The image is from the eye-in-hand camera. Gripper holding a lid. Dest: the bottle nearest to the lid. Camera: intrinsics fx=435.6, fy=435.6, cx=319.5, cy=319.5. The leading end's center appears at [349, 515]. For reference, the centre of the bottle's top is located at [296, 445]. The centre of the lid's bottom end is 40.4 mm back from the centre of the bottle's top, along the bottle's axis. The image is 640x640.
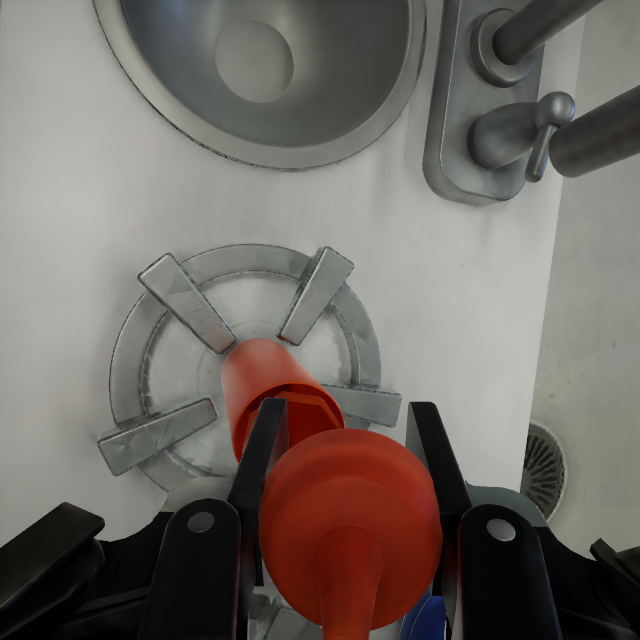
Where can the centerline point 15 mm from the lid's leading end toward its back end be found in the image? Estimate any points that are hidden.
[351, 562]
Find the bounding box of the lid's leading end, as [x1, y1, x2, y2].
[259, 427, 440, 602]
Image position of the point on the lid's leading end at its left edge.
[259, 513]
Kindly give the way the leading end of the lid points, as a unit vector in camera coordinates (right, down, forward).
[0.05, -0.06, 1.00]
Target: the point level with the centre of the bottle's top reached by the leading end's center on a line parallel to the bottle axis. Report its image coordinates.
[298, 446]
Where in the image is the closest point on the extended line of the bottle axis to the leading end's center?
[346, 515]
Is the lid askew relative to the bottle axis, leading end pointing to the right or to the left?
Right
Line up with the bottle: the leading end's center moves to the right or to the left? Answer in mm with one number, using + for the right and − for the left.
-1
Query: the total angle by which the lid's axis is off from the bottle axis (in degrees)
20
